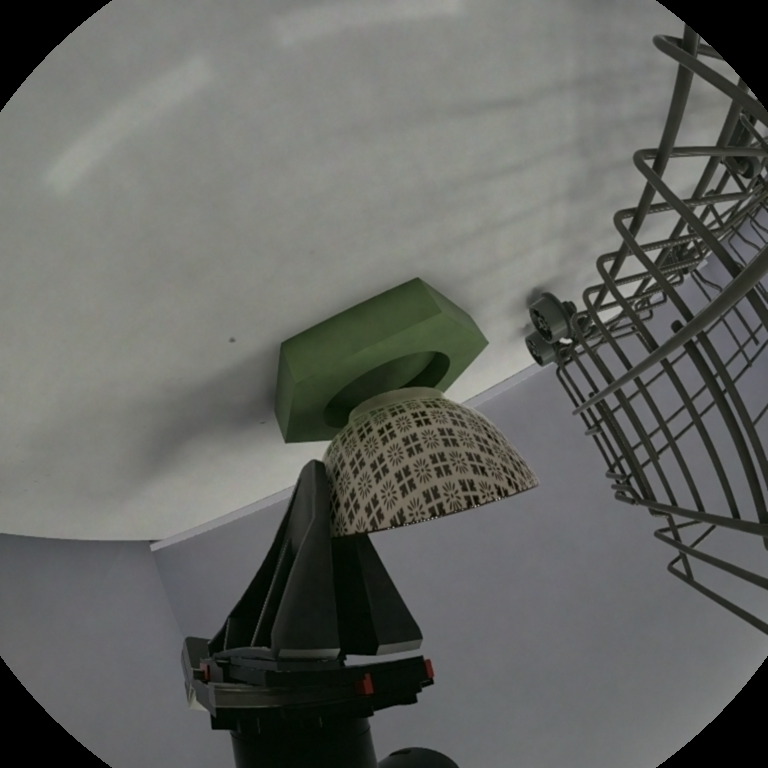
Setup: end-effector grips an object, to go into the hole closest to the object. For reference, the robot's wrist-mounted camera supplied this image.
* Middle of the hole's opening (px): (388, 394)
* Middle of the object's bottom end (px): (397, 408)
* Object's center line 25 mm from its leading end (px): (407, 452)
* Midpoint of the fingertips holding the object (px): (319, 476)
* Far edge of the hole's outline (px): (397, 411)
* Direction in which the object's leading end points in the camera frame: [-0.21, -0.88, 0.42]
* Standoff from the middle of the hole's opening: 9.6 mm
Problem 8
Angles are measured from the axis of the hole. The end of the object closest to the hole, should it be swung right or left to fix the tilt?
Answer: It should be swung left.
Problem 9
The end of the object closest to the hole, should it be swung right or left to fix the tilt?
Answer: It should be swung left.
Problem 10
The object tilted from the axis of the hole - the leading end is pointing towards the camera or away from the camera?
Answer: Away
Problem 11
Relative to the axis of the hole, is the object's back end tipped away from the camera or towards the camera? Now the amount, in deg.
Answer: 3.3° towards
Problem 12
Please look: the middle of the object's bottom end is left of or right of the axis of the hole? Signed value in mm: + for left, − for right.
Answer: -0.7
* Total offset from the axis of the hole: 0.7 mm
